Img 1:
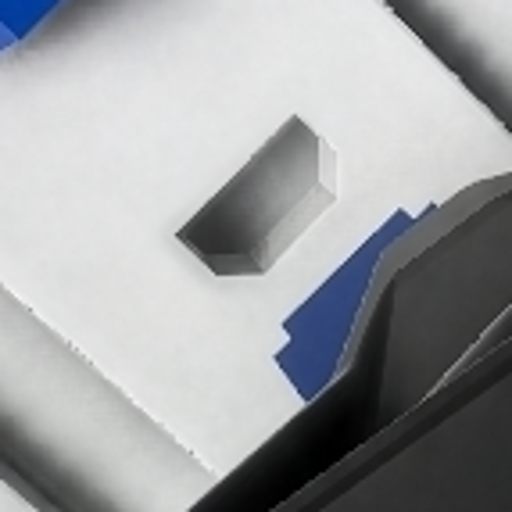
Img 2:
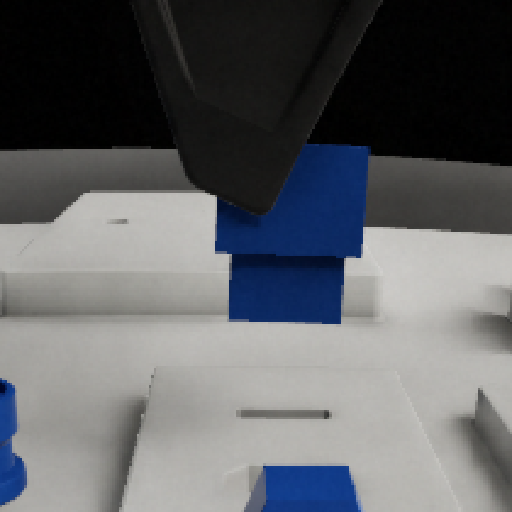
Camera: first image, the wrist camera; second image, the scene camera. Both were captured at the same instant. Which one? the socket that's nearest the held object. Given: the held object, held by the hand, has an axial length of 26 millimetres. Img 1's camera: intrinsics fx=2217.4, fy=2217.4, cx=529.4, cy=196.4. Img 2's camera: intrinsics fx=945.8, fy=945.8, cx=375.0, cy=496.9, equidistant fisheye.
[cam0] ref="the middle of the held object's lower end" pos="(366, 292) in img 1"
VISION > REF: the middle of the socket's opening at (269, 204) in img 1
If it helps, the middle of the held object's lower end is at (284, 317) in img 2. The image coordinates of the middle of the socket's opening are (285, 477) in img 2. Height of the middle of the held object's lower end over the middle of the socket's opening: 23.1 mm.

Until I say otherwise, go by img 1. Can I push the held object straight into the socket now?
No. Swing the held object's back end 2.6° to the left and 3.5° toward the top of the picture, pivoting on its leading end. Shift the held object 5.8 mm to the left and 5.0 mm toward the top of the picture. Then slide it straight in.
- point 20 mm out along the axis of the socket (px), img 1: (302, 239)
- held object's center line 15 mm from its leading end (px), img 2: (289, 218)
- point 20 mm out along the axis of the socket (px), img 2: (290, 352)
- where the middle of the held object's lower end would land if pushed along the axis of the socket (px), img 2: (279, 457)
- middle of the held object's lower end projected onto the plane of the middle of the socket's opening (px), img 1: (322, 247)
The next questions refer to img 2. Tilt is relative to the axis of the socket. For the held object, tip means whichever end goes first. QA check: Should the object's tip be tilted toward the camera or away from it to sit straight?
The tip should be tilted 4.3° away from the camera.
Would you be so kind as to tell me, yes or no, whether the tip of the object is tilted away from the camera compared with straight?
No
